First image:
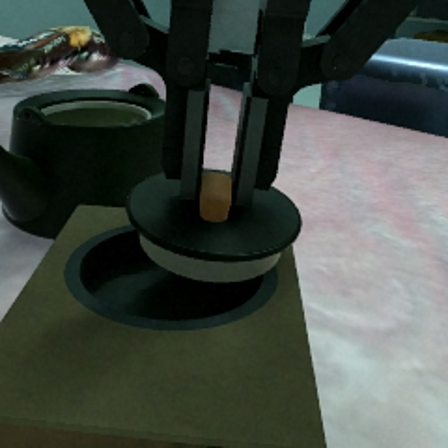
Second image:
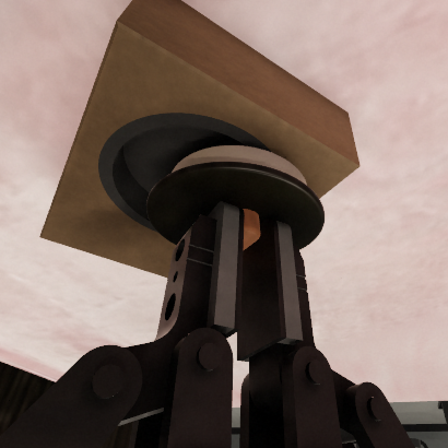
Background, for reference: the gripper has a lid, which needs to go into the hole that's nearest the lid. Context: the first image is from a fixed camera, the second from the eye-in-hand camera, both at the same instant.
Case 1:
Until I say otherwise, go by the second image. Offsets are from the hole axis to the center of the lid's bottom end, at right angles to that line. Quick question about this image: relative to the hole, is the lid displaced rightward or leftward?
It's displaced rightward.
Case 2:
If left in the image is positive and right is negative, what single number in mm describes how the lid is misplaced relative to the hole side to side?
-16 mm
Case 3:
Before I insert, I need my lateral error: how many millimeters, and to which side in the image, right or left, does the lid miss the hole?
16 mm, right
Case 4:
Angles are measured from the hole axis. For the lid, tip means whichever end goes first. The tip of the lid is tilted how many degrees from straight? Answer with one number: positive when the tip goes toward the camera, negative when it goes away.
+6°
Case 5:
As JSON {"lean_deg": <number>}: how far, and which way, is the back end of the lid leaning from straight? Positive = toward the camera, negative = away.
{"lean_deg": -6}
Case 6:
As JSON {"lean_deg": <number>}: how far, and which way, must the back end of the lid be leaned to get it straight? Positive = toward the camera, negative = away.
{"lean_deg": 6}
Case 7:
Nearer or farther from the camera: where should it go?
farther
